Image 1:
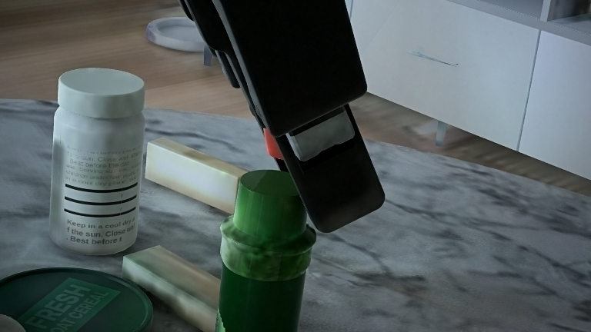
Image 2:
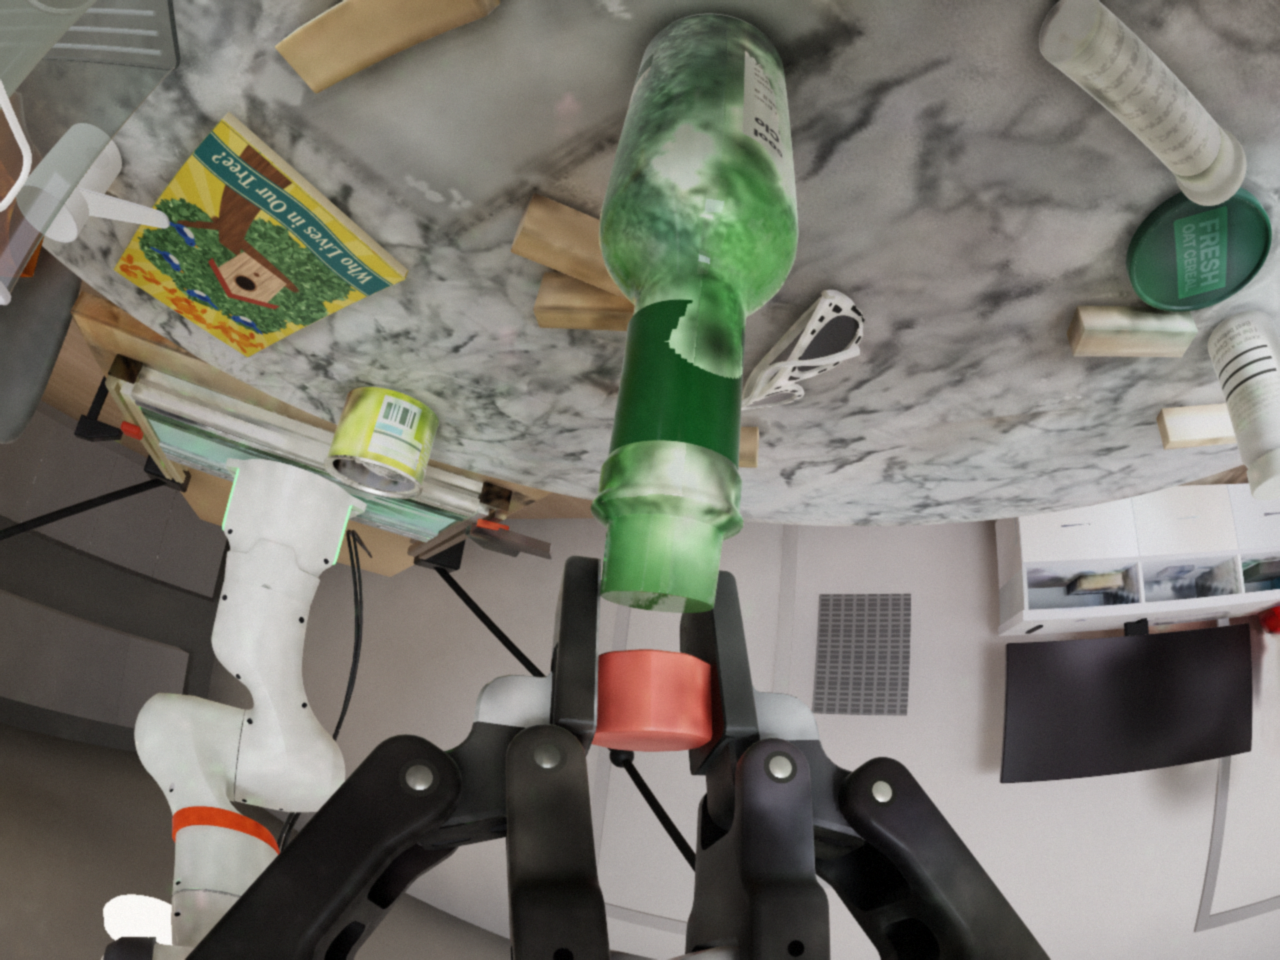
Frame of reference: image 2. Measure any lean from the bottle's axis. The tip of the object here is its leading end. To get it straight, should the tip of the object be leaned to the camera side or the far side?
Lean it 14° to the camera side.
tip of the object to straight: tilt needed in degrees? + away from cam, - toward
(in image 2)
-14°
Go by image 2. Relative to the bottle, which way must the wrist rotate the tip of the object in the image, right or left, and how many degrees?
Right, 5 degrees
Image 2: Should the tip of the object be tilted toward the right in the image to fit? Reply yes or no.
yes
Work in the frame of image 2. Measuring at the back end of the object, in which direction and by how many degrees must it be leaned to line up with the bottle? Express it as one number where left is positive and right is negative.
+5°
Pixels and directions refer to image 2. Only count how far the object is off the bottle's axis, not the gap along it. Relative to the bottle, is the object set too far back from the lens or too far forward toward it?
Too far back from the lens, 8.8 mm.
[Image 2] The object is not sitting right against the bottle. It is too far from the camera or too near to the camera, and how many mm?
Too far from the camera, by 8.8 mm.
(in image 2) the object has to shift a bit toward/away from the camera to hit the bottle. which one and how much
toward, 8.8 mm
